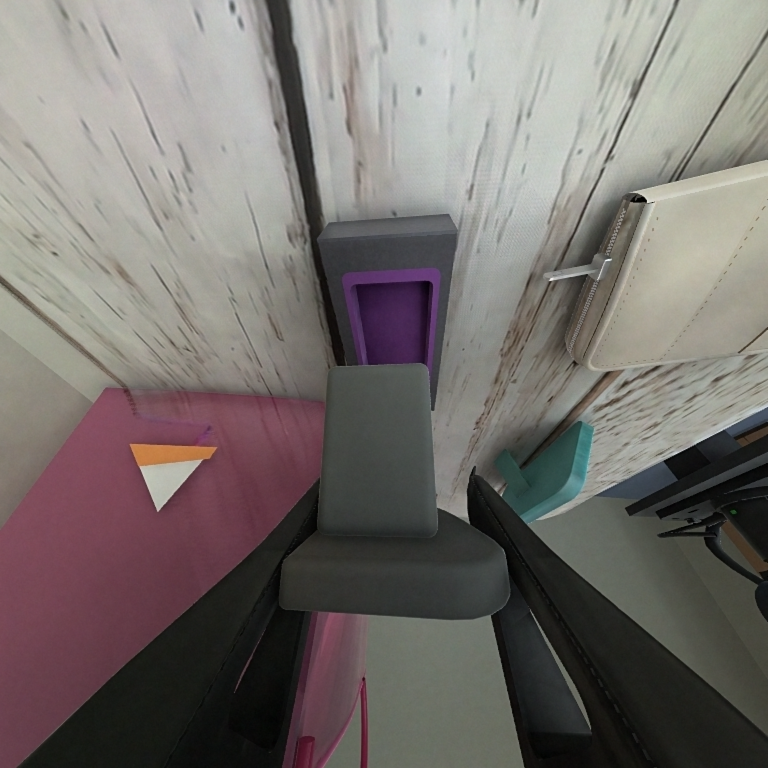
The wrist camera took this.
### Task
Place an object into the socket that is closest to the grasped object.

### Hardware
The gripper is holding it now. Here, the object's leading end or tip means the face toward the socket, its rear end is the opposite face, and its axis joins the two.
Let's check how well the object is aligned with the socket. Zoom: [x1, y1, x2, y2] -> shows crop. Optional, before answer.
[120, 190, 580, 650]
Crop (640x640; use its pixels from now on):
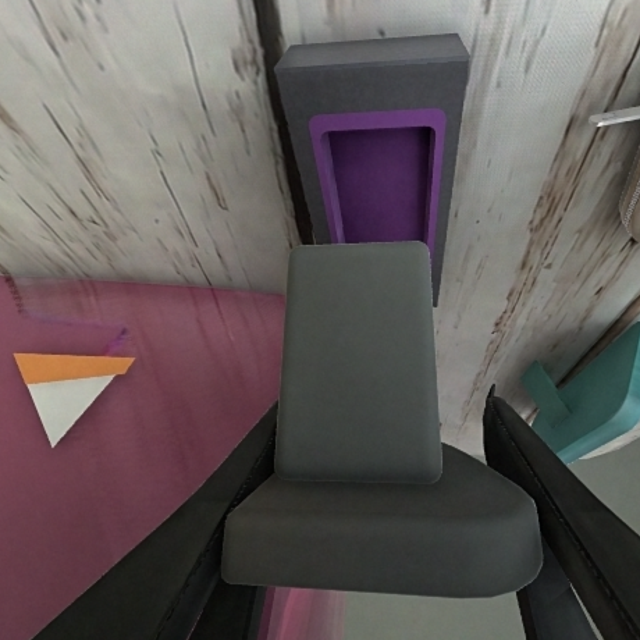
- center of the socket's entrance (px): (381, 218)
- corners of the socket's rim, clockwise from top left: (318, 131), (436, 125), (424, 278), (345, 279)
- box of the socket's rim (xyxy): [318, 125, 436, 279]
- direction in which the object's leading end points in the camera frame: [0.00, -0.96, 0.29]
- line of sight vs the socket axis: 38 deg
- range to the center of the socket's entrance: 13.9 cm
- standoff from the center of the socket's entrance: 32.7 mm
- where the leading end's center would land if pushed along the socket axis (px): (372, 218)

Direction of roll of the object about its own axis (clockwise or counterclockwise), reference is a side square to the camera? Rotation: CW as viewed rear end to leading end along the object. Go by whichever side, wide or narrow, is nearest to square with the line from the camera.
counterclockwise

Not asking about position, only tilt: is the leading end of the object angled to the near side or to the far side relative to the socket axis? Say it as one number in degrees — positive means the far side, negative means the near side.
-27

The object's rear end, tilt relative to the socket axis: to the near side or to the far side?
far side

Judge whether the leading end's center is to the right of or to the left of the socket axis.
left

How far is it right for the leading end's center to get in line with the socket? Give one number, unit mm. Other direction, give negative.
3.5

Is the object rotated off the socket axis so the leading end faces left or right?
left

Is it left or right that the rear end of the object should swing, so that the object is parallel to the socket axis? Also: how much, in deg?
left, 3 deg
